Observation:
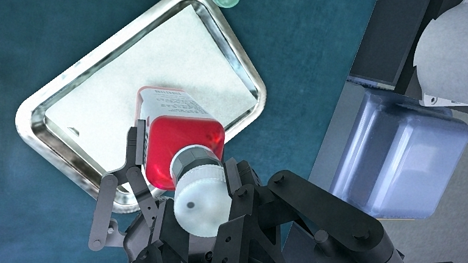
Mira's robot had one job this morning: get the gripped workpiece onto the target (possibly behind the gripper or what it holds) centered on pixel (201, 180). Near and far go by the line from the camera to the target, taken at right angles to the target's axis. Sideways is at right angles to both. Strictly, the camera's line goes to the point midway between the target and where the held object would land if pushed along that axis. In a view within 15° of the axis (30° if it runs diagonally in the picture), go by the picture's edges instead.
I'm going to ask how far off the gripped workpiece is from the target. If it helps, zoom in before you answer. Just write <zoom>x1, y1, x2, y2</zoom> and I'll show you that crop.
<zoom>160, 140, 280, 260</zoom>
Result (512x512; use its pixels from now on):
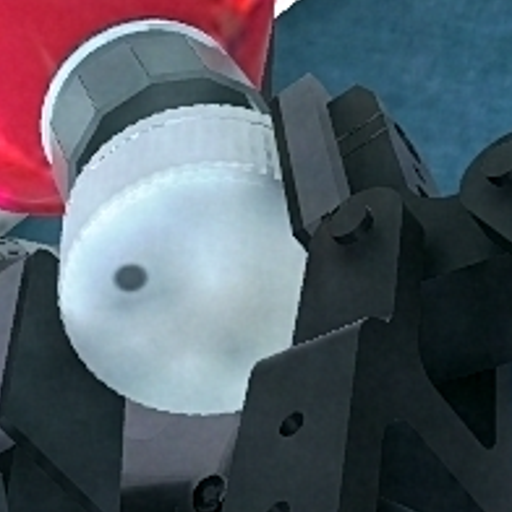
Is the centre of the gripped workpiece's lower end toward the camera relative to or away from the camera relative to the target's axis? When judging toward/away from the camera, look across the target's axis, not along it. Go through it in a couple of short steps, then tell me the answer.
Leading end at [205, 225], target at [177, 173]
Gap along the axis ≈ 13.3 mm
Pushed straight on, it lands at [181, 182]
Its miss has a component of 9.9 px away from the camera
Scale that way ≈ 5.41 px/mm
Offset = 9.9 / 5.41 = 1.8 mm
Final answer: away
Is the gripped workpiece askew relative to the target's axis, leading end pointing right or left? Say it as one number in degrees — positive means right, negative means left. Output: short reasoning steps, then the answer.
Leading end at [205, 225]
10 mm back along its center line: [209, 265]
If it were straight, that would be at [225, 262]
The difference has a component of 16.3 px left
At about 7.28 px/mm, that's 16.3 / 7.28 = 2.2 mm
Its tail end leans asin(2.2 / 10) = 13° that way, so its leading end points right
Final answer: 13
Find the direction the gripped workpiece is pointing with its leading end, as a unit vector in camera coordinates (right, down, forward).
[-0.13, -0.36, 0.92]
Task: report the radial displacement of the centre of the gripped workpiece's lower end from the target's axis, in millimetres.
1.9
